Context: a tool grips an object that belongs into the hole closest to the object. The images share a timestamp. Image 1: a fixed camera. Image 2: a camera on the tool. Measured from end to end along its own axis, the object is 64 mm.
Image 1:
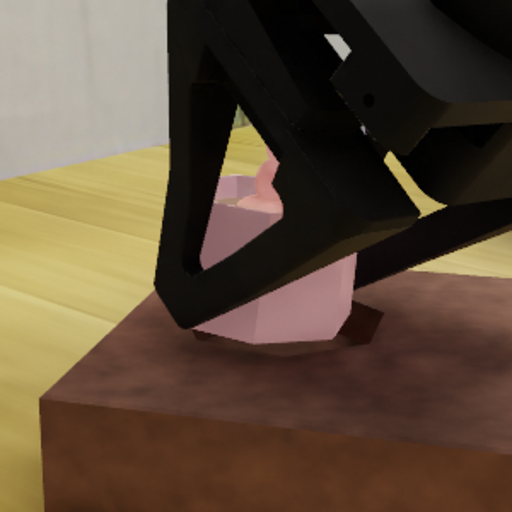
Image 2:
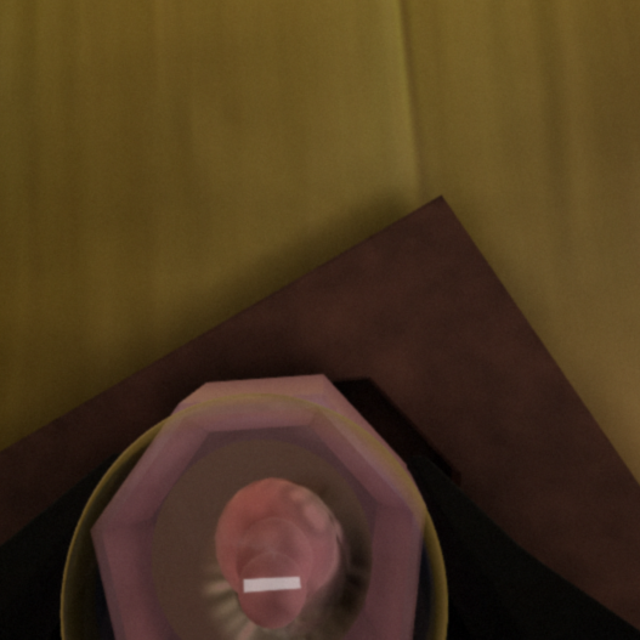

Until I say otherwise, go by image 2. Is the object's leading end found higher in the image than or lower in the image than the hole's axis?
Higher
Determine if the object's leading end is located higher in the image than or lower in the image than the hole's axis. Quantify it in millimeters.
Higher, 2.4 mm
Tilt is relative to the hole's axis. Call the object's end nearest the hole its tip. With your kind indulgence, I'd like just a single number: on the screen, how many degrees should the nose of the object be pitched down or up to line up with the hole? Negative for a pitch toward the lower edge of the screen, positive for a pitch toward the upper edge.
-2.0°
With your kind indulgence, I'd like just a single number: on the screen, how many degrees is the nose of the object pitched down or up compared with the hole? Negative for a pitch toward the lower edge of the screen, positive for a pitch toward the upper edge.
+2.0°
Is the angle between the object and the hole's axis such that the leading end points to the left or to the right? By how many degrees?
Left, 4.6°
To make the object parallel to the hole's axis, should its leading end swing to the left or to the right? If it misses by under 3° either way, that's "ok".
Right
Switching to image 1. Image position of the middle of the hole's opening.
(282, 318)
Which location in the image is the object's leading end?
(255, 314)
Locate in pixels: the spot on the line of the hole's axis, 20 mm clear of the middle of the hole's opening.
(284, 243)
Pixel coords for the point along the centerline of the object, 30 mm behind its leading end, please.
(267, 198)
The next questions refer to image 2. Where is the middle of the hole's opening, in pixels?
(317, 518)
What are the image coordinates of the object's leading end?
(273, 505)
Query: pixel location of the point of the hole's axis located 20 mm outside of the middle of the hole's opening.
(311, 537)
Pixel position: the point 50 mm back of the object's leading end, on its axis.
(261, 581)
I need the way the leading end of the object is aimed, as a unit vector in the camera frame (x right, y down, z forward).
[0.02, 0.20, 0.98]
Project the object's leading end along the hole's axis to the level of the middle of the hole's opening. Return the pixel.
(274, 503)
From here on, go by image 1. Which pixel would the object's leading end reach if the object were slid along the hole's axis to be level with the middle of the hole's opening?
(255, 323)
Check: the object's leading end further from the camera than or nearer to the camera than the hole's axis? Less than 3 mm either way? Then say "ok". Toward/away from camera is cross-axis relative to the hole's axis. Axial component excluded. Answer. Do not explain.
Nearer
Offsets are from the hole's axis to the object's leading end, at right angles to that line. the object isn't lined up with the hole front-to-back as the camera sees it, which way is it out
forward, toward the camera
